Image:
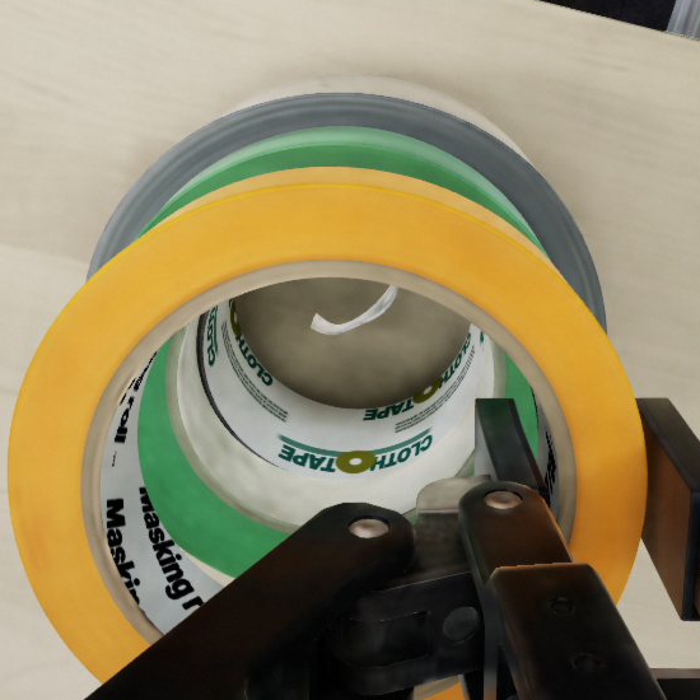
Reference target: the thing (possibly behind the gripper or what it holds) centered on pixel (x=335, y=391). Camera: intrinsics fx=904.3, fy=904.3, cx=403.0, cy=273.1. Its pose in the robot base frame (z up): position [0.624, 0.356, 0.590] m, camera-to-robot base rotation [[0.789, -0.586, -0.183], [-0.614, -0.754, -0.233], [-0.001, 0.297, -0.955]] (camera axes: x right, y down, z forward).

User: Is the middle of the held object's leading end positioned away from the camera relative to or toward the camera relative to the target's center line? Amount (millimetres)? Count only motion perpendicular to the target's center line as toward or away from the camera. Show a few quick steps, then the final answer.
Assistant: Leading end at (337, 444), target at (335, 391)
Gap along the axis ≈ 40.5 mm
Pushed straight on, it lands at (350, 361)
Its miss has a component of 31.7 px toward the camera
Scale that way ≈ 3.92 px/mm
Offset = 31.7 / 3.92 = 8.1 mm
Answer: toward, 8.1 mm

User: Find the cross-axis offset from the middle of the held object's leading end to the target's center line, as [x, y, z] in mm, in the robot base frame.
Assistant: [-7.6, -3.7, 0.0]

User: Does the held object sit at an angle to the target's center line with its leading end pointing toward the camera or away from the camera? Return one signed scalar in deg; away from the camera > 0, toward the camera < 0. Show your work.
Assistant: Leading end at (337, 444)
20 mm back along its center line: (330, 493)
If it were straight, that would be at (329, 500)
The difference has a component of 6.8 px toward the camera
At about 5.2 px/mm, that's 6.8 / 5.2 = 1.3 mm
Its rear end leans asin(1.3 / 20) = 4° that way, so its leading end points away from the camera
Answer: 4

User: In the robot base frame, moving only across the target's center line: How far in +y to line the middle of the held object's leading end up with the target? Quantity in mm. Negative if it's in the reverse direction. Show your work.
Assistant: Move right ≈ -2.4 mm, along [0.68, -0.74, 0.00]
Move away from the camera ≈ 8.1 mm, along [-0.74, -0.68, 0.00]
y: -2.4 × -0.74 + 8.1 × -0.68 = -3.7 mm
Answer: -3.7

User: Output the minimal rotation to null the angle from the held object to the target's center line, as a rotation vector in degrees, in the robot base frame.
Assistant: [3, -3, 0]

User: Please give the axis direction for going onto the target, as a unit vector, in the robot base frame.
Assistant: [0.00, 0.00, -1.00]
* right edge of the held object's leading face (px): (609, 485)
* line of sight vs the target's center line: 25°
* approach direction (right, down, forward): [0.00, -0.30, 0.95]
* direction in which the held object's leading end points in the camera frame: [-0.01, -0.23, 0.97]
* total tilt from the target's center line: 4°
